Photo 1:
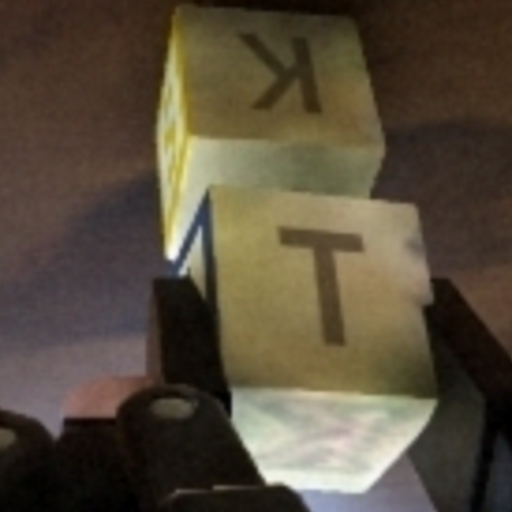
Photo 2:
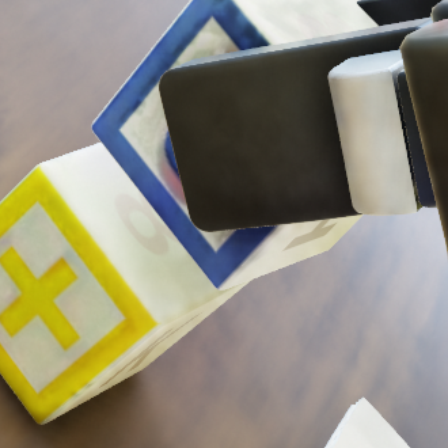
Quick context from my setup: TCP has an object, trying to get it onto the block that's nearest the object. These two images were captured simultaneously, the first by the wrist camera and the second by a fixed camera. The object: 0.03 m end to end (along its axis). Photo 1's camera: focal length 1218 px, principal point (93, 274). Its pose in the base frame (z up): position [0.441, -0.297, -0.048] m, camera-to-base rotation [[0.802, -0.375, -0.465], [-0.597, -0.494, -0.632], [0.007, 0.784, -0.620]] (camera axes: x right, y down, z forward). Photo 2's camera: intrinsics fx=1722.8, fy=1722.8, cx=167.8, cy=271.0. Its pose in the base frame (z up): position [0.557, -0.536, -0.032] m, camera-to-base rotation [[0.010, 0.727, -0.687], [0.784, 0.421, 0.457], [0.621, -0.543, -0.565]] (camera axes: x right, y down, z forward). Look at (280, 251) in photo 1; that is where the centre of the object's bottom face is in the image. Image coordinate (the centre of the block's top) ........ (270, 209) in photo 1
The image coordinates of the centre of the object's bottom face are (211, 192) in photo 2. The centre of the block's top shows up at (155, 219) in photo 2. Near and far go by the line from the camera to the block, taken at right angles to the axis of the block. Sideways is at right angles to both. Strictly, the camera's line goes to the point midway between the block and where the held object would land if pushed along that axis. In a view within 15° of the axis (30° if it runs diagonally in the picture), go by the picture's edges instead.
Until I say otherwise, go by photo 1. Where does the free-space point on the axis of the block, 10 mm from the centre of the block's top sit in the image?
(277, 260)
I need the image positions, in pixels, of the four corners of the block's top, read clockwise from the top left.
(188, 136), (390, 146), (342, 273), (164, 266)
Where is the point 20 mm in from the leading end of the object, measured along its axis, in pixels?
(293, 373)
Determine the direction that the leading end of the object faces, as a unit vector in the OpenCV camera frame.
[-0.01, -0.84, 0.54]
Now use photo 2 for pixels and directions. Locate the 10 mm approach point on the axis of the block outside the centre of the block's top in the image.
(198, 179)
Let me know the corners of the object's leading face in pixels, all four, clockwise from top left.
(83, 126), (206, 101), (330, 253), (216, 295)
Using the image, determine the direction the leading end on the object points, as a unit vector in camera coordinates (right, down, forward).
[-0.56, 0.61, 0.56]
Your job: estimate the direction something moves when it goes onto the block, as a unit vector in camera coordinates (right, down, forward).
[-0.62, 0.54, 0.57]
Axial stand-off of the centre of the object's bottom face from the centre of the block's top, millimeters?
10 mm
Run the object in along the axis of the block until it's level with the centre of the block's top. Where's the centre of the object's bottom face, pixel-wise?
(165, 232)
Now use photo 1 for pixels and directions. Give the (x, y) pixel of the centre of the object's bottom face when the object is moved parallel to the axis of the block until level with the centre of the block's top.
(273, 198)
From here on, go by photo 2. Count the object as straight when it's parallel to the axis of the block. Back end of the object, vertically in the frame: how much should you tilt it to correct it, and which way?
6°, down
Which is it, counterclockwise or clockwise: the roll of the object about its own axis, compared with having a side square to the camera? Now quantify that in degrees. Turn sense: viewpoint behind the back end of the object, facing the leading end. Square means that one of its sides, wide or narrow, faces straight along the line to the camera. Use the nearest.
18° clockwise
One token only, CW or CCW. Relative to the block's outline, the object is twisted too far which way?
CW
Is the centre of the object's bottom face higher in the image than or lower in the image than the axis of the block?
Lower
